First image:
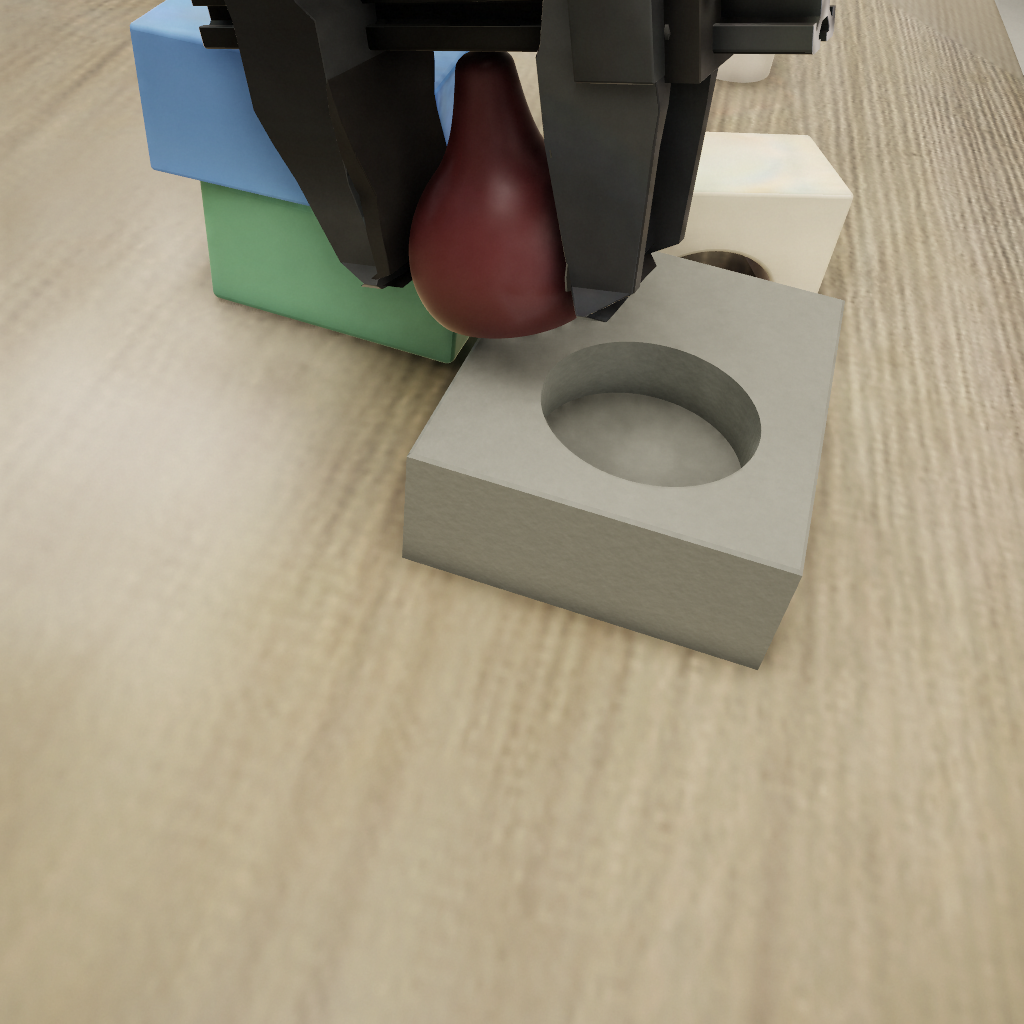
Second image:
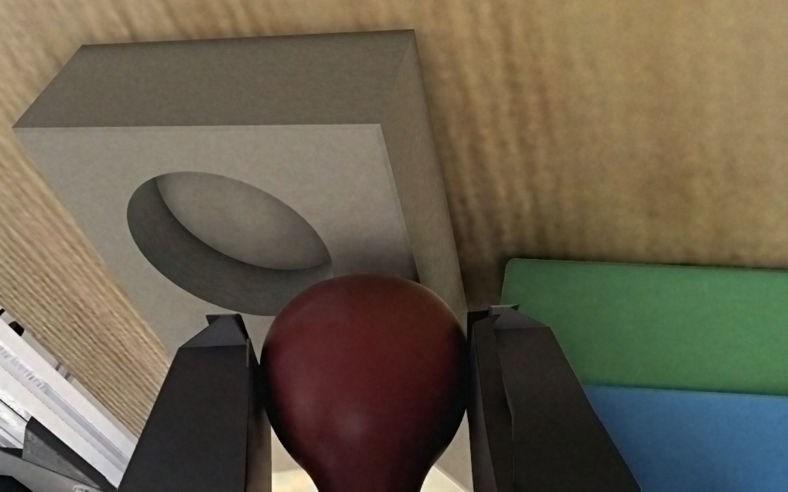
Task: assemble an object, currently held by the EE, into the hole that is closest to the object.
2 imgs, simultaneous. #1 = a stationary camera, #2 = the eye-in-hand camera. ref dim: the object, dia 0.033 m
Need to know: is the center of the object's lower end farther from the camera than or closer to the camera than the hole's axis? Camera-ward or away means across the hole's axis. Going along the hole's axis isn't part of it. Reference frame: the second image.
closer
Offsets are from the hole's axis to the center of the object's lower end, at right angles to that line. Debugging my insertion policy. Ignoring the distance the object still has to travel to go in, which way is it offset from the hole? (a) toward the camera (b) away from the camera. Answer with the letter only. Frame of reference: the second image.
a
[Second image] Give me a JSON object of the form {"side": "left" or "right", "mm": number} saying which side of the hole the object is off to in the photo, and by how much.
{"side": "right", "mm": 26.0}
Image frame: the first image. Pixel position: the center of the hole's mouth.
(651, 408)
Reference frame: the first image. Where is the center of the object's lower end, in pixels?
(513, 301)
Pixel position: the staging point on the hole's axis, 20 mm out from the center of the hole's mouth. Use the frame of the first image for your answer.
(676, 313)
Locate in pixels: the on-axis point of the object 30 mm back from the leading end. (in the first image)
(491, 123)
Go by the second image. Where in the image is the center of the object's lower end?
(364, 323)
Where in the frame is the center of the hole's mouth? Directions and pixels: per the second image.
(229, 251)
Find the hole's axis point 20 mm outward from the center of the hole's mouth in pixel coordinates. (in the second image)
(186, 341)
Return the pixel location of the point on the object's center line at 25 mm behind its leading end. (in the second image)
(369, 470)
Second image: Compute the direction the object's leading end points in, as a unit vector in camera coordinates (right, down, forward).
[-0.05, -0.78, 0.62]
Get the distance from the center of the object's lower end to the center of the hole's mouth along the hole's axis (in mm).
11.3 mm
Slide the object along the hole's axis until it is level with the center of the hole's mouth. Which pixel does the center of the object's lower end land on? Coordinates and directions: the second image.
(380, 271)
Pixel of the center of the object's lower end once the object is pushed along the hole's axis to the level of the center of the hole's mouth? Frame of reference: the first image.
(506, 354)
